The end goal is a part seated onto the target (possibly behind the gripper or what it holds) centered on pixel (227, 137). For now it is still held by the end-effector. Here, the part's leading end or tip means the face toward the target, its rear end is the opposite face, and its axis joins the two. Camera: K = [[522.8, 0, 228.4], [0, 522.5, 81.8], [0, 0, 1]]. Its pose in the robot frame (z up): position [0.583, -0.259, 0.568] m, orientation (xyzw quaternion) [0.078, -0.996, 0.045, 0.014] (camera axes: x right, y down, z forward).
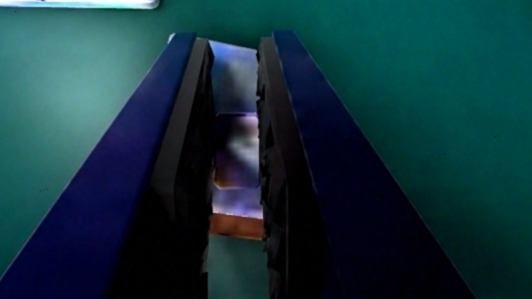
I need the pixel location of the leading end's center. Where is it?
(237, 149)
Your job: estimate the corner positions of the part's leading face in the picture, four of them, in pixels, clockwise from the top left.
(213, 112), (260, 112), (261, 185), (214, 186)
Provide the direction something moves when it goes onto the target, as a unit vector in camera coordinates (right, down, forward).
[-0.03, 0.09, 1.00]
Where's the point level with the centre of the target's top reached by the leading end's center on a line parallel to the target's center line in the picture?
(235, 147)
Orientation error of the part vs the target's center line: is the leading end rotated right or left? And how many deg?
right, 3°
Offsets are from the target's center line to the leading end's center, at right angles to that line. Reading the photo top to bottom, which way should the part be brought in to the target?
Toward the top
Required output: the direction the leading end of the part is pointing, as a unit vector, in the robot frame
[-0.04, -0.14, -0.99]
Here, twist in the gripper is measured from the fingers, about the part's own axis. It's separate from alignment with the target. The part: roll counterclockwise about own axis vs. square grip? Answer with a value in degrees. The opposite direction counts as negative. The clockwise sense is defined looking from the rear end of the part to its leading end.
-1
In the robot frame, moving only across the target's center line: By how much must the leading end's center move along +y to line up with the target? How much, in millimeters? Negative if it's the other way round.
-1.8
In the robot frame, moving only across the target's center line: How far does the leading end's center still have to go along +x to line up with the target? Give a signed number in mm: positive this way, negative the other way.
2.0
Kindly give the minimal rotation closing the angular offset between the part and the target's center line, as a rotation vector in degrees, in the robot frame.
[8, -2, 0]
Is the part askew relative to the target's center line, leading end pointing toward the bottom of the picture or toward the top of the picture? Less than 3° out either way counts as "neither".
up
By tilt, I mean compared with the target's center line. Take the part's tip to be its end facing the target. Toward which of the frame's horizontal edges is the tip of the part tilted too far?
Toward the top edge
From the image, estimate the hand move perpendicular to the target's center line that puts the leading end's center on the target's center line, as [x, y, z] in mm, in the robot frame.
[2.0, -1.8, 0.0]
